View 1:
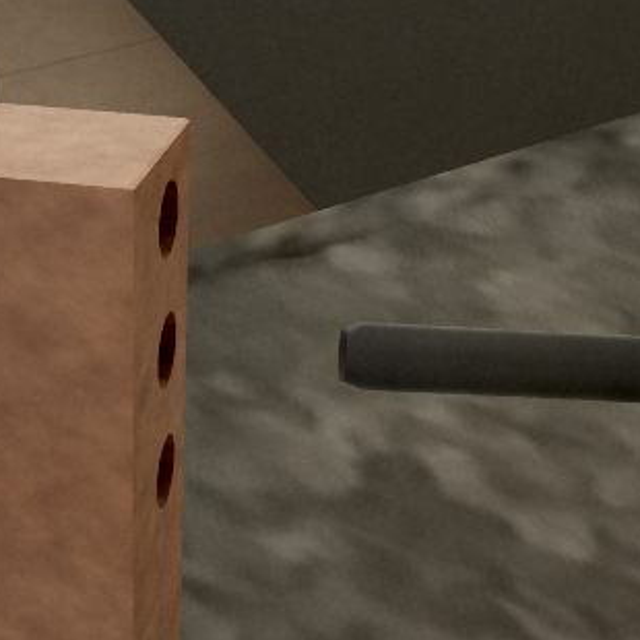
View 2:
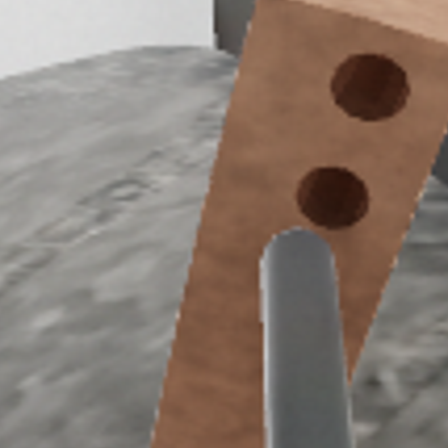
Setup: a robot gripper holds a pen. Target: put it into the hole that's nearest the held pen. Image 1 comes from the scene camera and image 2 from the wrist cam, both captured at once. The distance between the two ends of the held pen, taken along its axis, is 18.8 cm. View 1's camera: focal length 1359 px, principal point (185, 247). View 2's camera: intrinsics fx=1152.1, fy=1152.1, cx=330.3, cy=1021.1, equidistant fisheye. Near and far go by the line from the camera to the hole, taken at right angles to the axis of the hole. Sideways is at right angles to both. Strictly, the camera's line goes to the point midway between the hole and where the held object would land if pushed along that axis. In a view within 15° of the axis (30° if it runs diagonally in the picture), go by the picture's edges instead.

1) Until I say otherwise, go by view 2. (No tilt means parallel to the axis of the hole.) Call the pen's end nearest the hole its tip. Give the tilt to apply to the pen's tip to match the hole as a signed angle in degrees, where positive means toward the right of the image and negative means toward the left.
+15°

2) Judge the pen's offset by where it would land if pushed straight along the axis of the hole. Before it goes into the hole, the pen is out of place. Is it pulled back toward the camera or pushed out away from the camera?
Pulled back

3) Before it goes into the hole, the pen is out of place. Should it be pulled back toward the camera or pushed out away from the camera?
Pushed out

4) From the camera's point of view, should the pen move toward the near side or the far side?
Toward the far side.

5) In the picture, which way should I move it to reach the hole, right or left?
right
